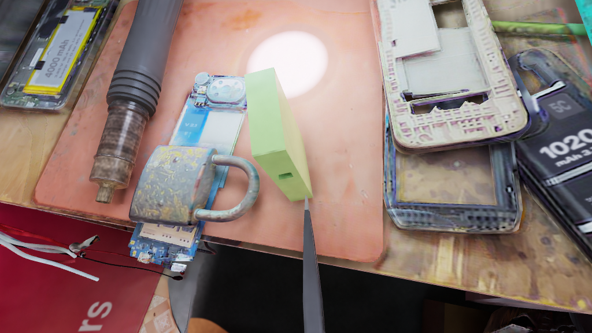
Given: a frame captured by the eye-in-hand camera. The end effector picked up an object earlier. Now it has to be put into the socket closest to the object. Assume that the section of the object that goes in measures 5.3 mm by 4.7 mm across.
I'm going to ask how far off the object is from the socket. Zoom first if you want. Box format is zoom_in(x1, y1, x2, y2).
zoom_in(250, 130, 390, 270)
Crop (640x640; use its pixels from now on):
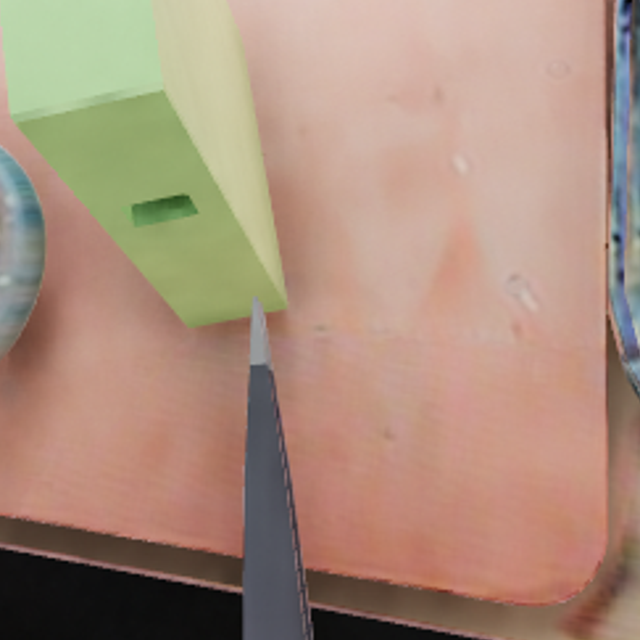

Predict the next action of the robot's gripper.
Tilt the object's back end 6° to the right, pivoting on its leading end. Roll it 3° clockwise, as seen from its back end. Shift the object 8 mm to the left and 2 mm further from the camera. Then guide it straight in.

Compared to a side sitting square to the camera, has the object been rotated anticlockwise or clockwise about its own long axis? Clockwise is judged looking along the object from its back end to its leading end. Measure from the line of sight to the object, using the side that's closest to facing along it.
Anticlockwise
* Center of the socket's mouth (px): [160, 210]
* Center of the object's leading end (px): [257, 300]
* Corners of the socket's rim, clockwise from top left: [118, 207], [186, 193], [200, 214], [135, 227]
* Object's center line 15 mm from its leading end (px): [266, 450]
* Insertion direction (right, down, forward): [-0.14, -0.91, 0.39]
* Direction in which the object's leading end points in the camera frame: [-0.04, -0.92, 0.40]
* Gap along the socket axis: 12 mm
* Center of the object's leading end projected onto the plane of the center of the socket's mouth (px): [239, 193]
